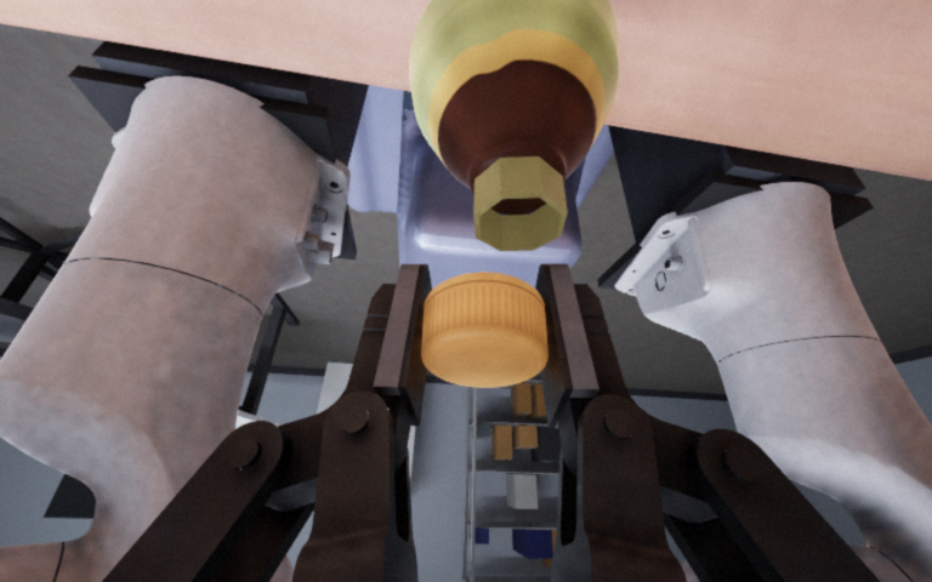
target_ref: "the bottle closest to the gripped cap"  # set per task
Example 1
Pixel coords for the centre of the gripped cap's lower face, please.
[483, 308]

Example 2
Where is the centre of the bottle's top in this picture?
[518, 225]

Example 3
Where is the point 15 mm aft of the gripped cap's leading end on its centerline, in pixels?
[483, 359]

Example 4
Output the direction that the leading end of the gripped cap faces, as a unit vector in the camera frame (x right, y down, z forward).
[0.03, -0.79, 0.62]

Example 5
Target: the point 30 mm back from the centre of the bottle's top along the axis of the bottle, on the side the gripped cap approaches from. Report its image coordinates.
[523, 327]

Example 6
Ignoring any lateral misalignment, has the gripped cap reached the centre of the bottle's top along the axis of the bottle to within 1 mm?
no

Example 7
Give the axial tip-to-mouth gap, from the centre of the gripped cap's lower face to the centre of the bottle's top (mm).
21.9 mm

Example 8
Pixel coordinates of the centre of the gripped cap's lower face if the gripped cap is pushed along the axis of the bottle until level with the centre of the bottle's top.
[484, 241]

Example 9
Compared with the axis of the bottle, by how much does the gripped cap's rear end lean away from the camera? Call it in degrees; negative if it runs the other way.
-11

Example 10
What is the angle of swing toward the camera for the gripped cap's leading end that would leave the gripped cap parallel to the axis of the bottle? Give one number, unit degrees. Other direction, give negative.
11

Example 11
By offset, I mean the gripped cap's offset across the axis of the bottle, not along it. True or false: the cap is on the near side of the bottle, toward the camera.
False
